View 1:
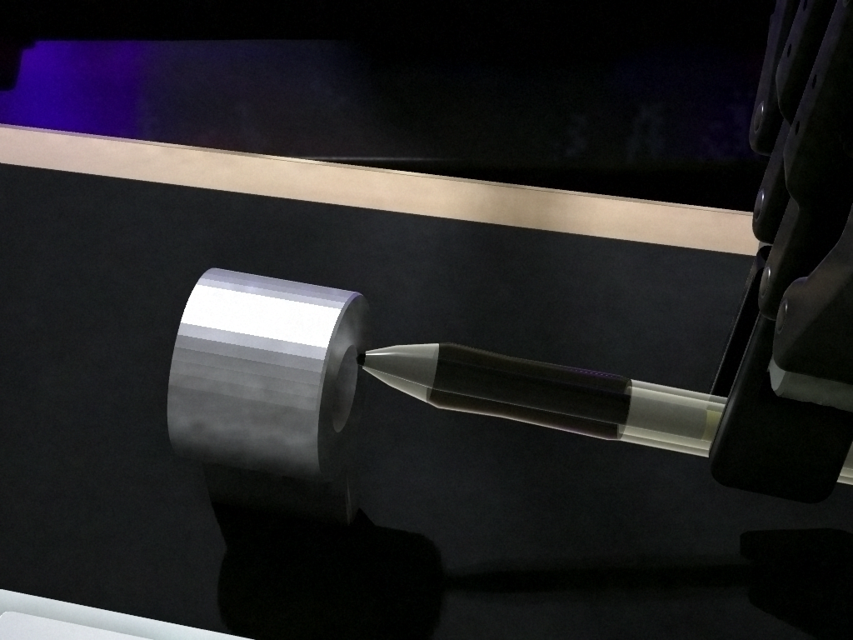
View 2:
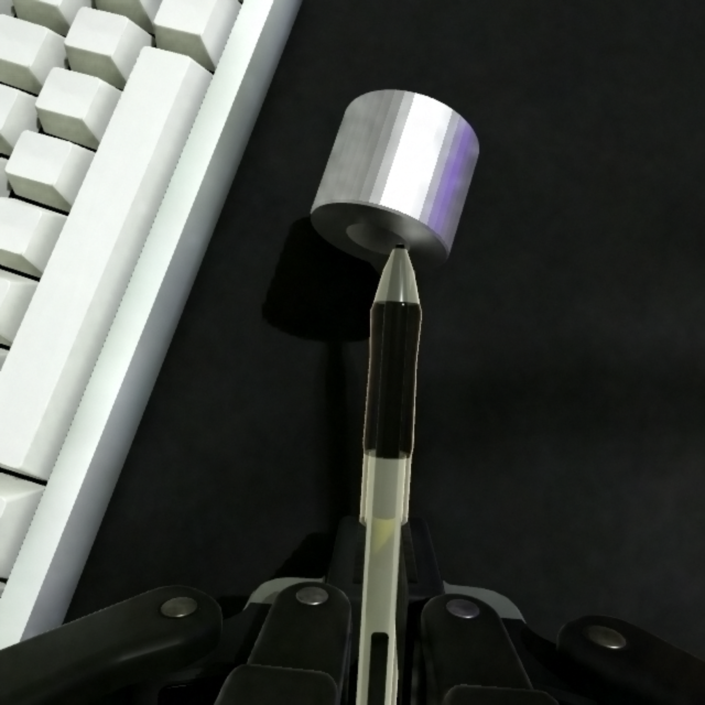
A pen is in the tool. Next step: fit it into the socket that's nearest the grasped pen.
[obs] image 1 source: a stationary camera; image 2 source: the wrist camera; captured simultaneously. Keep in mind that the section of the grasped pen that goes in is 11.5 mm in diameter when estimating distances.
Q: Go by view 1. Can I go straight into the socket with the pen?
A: Not yet. Swing the pen's back end 17 deg toward the camera, pivoting on its leading end. Move the pen 0.0053 m down in the image and 0.0025 m toward the camera. Then guide it straight in.
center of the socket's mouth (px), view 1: [345, 388]
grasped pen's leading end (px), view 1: [355, 358]
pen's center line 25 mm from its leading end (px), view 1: [497, 385]
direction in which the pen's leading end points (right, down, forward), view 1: [-0.98, -0.19, -0.09]
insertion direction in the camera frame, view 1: [-0.96, -0.17, 0.21]
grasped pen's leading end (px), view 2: [400, 242]
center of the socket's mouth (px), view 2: [377, 240]
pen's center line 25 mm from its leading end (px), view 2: [393, 354]
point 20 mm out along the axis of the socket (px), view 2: [351, 321]
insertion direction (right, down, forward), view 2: [0.30, -0.94, 0.16]
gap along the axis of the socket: 0.0003 m
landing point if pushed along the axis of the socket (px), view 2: [400, 241]
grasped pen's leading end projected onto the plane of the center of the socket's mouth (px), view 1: [354, 358]
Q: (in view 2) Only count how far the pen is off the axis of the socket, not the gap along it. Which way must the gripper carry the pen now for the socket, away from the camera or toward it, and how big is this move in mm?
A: Away from the camera, 3.1 mm.
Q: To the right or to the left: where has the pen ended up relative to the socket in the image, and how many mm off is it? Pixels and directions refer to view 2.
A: To the right, 5.0 mm
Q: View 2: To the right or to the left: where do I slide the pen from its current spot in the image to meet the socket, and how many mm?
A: To the left, 5.0 mm
